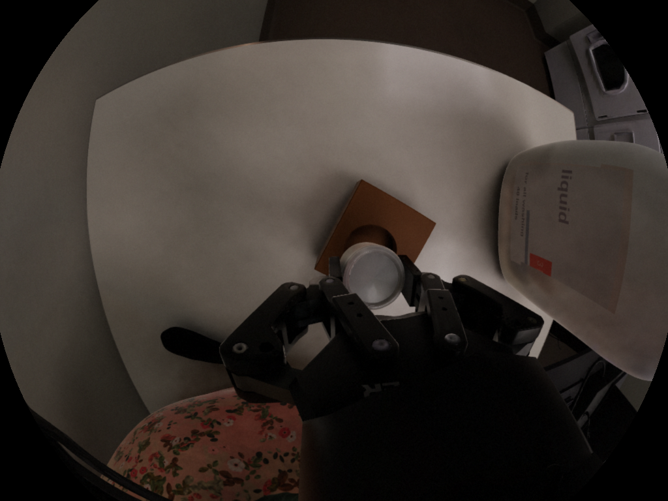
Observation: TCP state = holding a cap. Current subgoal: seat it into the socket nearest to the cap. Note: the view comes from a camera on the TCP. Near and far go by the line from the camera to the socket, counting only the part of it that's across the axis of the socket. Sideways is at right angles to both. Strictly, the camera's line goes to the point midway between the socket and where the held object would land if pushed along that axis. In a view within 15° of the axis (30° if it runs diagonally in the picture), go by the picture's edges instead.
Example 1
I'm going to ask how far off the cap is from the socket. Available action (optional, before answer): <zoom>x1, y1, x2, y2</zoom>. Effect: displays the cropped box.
<zoom>280, 210, 410, 340</zoom>
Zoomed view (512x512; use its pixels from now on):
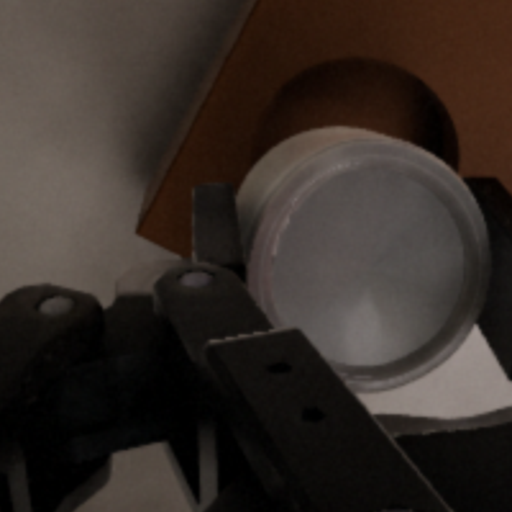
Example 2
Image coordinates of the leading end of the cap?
(340, 244)
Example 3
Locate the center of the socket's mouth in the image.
(354, 165)
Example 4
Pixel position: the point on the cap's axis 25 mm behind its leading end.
(363, 274)
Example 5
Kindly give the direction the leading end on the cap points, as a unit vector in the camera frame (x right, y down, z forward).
[-0.02, -0.11, 0.99]
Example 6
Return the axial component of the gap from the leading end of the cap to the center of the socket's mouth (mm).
23.4 mm
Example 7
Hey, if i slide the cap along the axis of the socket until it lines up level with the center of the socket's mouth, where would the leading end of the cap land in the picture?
(325, 210)
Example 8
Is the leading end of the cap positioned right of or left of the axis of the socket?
Left
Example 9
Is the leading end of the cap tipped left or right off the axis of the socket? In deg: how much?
Left, 4°
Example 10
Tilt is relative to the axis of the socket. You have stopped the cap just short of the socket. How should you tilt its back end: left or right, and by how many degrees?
Left, 4°
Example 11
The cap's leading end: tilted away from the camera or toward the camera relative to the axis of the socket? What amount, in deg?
Away, 6°
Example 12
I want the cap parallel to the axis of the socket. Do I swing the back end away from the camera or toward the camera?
Away
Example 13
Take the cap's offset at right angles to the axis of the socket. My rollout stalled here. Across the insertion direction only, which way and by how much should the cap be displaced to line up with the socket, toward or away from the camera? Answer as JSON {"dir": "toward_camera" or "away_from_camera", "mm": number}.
{"dir": "toward_camera", "mm": 5.4}
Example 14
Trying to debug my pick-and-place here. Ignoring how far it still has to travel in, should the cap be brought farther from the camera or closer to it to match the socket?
Closer
